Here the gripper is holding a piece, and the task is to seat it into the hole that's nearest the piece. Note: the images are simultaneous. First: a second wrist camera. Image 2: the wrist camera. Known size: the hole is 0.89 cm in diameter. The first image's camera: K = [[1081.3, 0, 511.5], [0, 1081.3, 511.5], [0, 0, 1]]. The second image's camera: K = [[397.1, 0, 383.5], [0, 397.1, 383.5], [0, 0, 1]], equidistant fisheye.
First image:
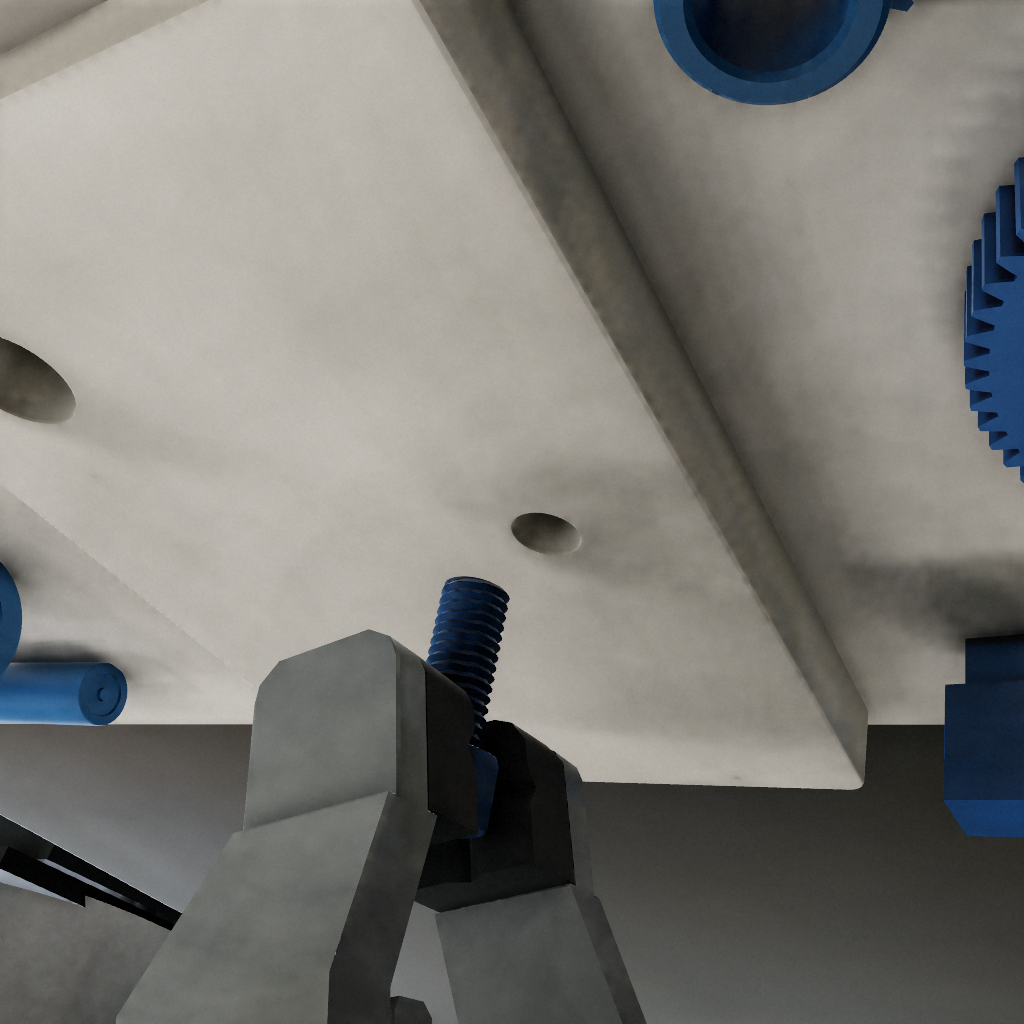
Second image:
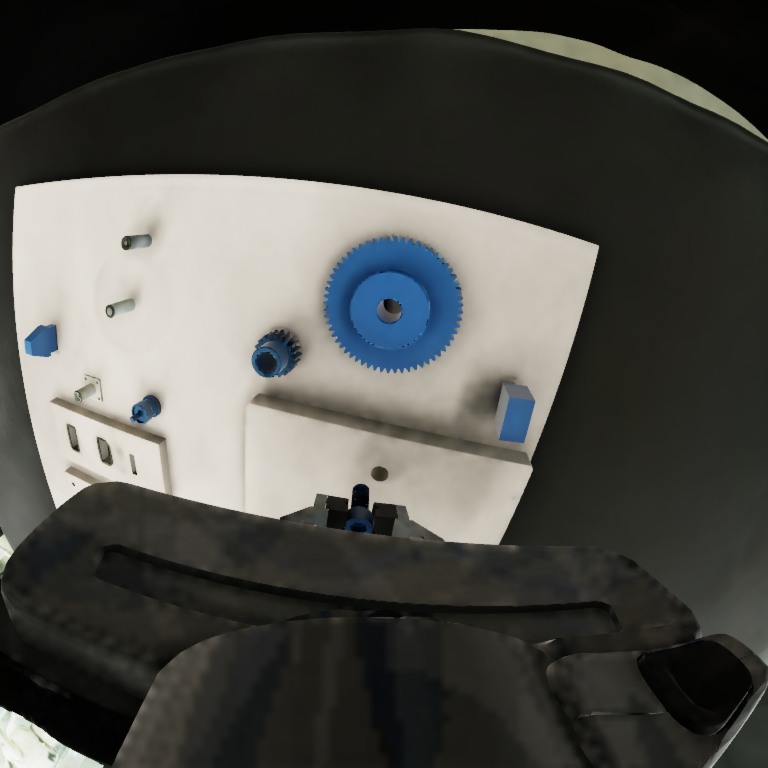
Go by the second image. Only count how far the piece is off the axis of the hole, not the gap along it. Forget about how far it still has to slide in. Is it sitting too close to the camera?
No

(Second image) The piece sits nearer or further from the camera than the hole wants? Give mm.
Further, 3.1 mm.
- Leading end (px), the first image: (476, 589)
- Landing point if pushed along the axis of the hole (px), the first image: (502, 504)
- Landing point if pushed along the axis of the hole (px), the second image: (365, 475)

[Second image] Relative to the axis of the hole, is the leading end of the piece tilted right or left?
Left

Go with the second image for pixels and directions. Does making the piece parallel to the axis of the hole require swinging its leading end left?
No
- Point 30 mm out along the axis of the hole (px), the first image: (487, 746)
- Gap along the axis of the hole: 12.9 mm
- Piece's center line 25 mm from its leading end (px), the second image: (358, 523)
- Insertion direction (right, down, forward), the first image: [0.24, -0.79, 0.56]
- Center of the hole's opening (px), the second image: (379, 474)

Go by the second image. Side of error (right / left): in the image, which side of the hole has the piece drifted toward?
Left

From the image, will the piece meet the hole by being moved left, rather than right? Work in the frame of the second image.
No
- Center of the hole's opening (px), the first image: (545, 535)
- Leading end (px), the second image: (360, 489)
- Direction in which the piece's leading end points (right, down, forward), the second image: [0.00, -0.37, 0.93]

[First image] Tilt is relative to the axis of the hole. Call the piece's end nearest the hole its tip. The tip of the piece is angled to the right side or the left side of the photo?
It is angled to the left side.

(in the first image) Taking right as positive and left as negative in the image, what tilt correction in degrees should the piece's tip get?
5°
